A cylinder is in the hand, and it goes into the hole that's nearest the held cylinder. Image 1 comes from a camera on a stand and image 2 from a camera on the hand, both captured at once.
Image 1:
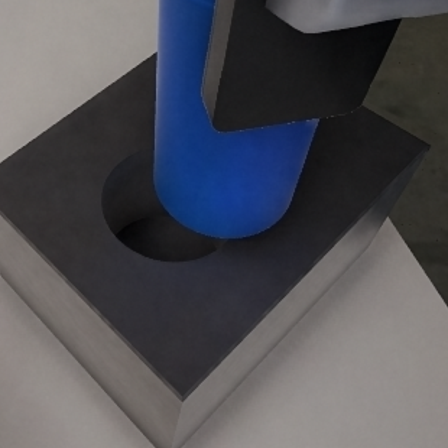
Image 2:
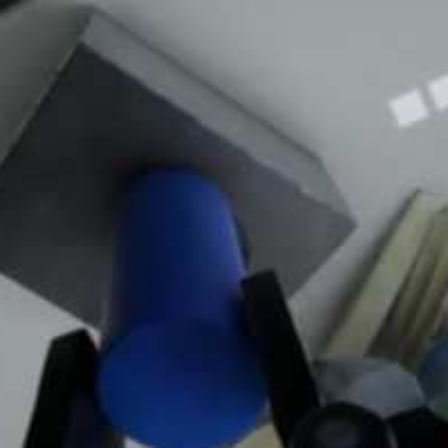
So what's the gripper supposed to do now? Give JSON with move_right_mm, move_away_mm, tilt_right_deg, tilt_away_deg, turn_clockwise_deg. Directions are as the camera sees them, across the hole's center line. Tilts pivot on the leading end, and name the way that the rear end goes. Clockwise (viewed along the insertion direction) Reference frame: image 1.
{"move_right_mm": -10.5, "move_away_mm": -5.3, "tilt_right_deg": 1, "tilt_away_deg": 0, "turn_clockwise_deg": 0}
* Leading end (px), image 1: [221, 179]
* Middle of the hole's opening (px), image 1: [169, 200]
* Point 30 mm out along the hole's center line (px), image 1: [178, 112]
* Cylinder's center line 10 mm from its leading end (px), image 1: [226, 152]
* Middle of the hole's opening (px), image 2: [191, 253]
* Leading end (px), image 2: [172, 223]
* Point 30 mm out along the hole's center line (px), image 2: [197, 321]
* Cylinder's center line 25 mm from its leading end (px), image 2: [175, 278]
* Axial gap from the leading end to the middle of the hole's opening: 4 mm
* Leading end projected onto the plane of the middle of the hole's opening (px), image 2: [172, 216]
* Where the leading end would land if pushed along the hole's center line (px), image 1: [219, 189]
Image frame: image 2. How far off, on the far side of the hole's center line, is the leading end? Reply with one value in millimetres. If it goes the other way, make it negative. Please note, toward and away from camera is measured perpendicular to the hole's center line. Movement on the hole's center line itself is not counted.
-11
